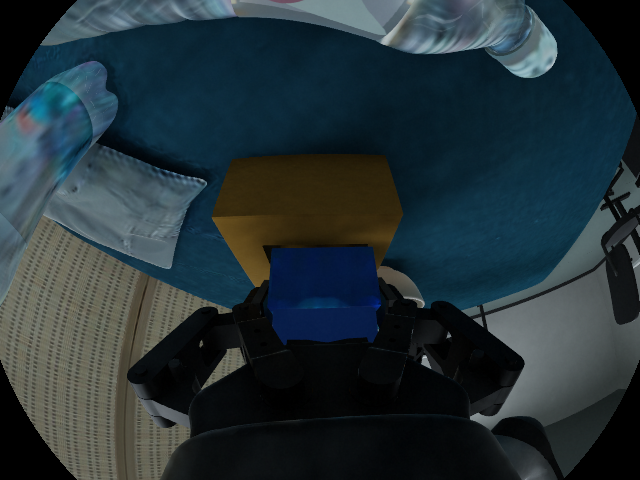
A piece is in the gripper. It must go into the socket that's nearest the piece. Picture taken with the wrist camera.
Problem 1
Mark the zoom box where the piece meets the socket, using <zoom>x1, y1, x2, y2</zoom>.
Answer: <zoom>210, 180, 410, 380</zoom>
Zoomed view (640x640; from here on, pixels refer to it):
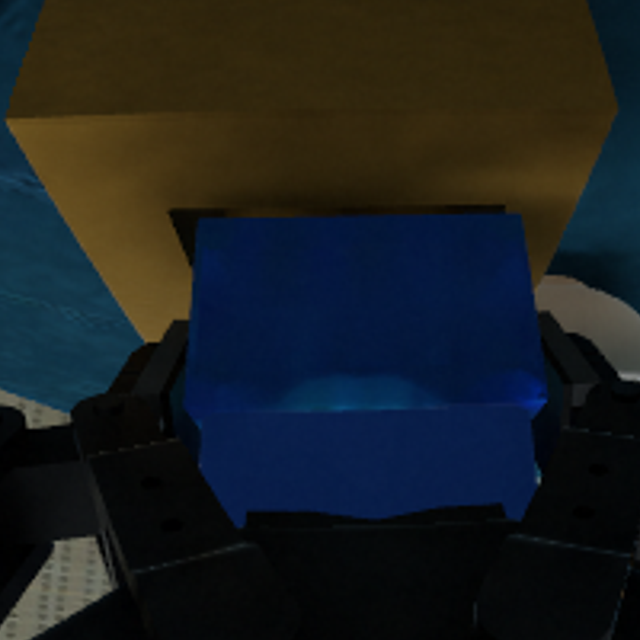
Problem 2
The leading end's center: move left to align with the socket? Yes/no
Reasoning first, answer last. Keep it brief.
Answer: Leading end at (359, 288), socket at (340, 282)
Gap along the axis ≈ 3.0 mm
Pushed straight in, it lands at (359, 275)
Its miss has a component of 19.4 px right
Scale that way ≈ 4.39 px/mm
Offset = 19.4 / 4.39 = 4.4 mm
Answer: Yes
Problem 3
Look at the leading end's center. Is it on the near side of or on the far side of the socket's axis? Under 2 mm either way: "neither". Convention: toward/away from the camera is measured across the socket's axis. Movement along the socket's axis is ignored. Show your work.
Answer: Leading end at (359, 288), socket at (340, 282)
Gap along the axis ≈ 3.0 mm
Pushed straight in, it lands at (359, 275)
Its miss has a component of 6.8 px to the near side
Scale that way ≈ 1.92 px/mm
Offset = 6.8 / 1.92 = 3.5 mm
Answer: Near side
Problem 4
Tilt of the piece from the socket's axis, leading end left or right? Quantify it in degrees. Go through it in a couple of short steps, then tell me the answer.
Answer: Leading end at (359, 288)
50 mm back along its center line: (365, 511)
If it were straight, that would be at (363, 511)
The difference has a component of 2.6 px right
At about 5.02 px/mm, that's 2.6 / 5.02 = 0.5 mm
Its back end leans asin(0.5 / 50) = 1° that way, so its leading end points left
Answer: Left, 1°
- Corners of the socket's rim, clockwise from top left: (166, 208), (507, 204), (465, 334), (220, 336)
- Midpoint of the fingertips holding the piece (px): (362, 363)
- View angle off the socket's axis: 64°
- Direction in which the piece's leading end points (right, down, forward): [-0.02, -0.84, 0.54]
